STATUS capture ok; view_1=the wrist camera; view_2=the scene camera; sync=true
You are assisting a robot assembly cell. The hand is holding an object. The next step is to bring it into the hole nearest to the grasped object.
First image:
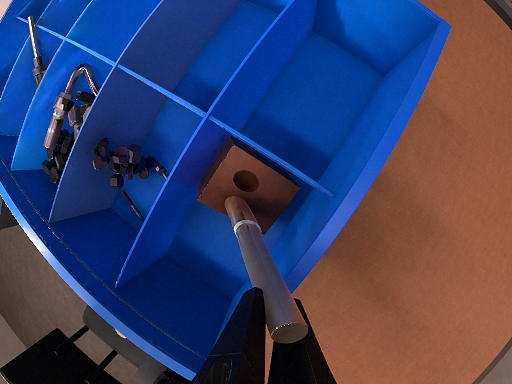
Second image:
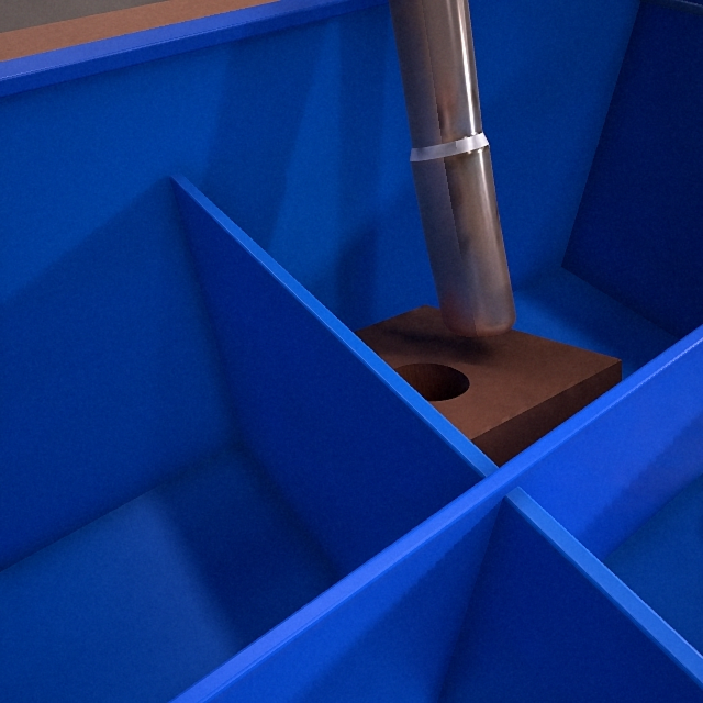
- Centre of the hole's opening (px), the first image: (246,181)
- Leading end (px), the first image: (236,204)
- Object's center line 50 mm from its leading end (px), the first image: (248,234)
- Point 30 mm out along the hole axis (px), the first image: (252,195)
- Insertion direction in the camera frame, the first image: [-0.18, -0.40, 0.90]
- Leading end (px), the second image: (479,326)
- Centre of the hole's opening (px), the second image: (425,381)
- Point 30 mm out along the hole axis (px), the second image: (409,262)
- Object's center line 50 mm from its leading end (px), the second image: (447,125)
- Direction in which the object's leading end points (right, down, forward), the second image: [0.23, 0.90, 0.37]
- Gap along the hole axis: 7.1 mm
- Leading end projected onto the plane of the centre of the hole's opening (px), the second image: (481,351)
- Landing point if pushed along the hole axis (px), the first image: (235,200)
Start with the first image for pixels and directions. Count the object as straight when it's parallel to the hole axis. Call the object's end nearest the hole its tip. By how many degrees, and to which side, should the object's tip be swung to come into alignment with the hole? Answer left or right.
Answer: 4 degrees, right
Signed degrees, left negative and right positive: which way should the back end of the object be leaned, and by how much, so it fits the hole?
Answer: -4°
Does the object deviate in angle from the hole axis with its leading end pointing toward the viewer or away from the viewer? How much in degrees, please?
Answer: Away, 1°
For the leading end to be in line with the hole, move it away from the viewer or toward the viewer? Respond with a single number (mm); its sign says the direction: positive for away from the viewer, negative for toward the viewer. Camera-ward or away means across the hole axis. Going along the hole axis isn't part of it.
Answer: -14.6
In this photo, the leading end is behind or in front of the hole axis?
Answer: Behind
